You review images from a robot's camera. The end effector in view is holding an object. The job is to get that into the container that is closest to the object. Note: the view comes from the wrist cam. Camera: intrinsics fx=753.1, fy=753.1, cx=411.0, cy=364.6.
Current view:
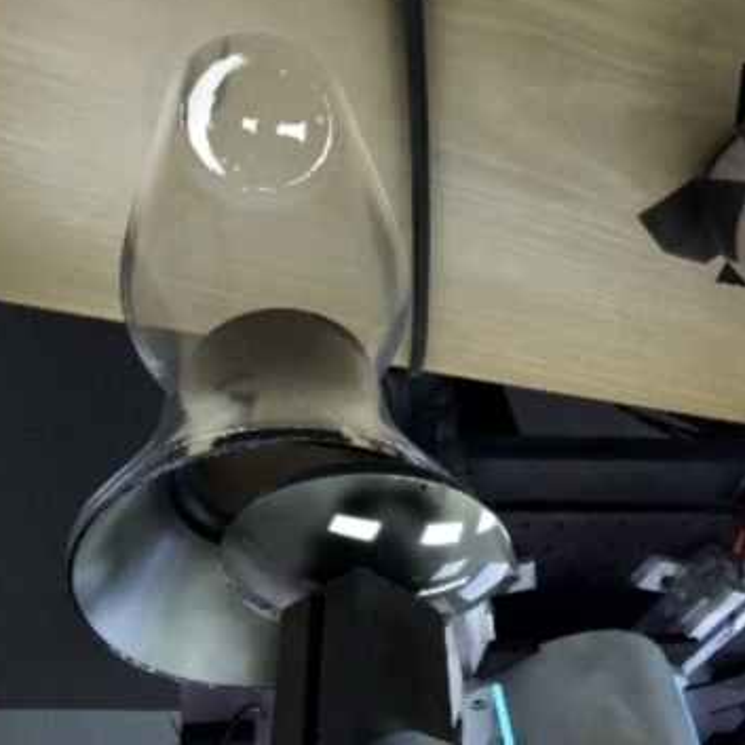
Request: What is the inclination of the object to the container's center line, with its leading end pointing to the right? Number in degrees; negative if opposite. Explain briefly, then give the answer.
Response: Leading end at x=366, y=531
10 mm back along its center line: x=366, y=580
If it were straight, that would be at x=373, y=577
The difference has a component of 6.8 px to the left
At about 5.8 px/mm, that's 6.8 / 5.8 = 1.2 mm
Its tail end leans asin(1.2 / 10) = 7° that way, so its leading end points to the right
=> +7
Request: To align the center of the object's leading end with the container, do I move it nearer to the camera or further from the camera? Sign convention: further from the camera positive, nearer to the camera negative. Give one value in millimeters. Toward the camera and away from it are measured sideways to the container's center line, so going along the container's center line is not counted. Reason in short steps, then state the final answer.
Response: Leading end at x=366, y=531, container at x=283, y=584
Gap along the axis ≈ 5.4 mm
Pushed straight in, it lands at x=363, y=508
Its miss has a component of 66.4 px nearer to the camera
Scale that way ≈ 3.23 px/mm
Offset = 66.4 / 3.23 = 20.6 mm
=> +20.6
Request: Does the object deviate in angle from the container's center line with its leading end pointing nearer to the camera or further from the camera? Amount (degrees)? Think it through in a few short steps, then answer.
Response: Leading end at x=366, y=531
10 mm back along its center line: x=366, y=580
If it were straight, that would be at x=373, y=577
The difference has a component of 2.7 px further from the camera
At about 3.49 px/mm, that's 2.7 / 3.49 = 0.8 mm
Its tail end leans asin(0.8 / 10) = 5° that way, so its leading end points nearer to the camera
=> Nearer, 5 deg
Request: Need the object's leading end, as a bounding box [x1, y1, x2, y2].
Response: [244, 453, 487, 594]
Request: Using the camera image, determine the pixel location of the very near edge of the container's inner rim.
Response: x=263, y=446
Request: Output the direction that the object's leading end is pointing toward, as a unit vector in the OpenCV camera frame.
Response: [-0.04, -0.68, 0.73]
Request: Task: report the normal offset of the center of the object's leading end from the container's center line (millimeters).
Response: 26.5 mm
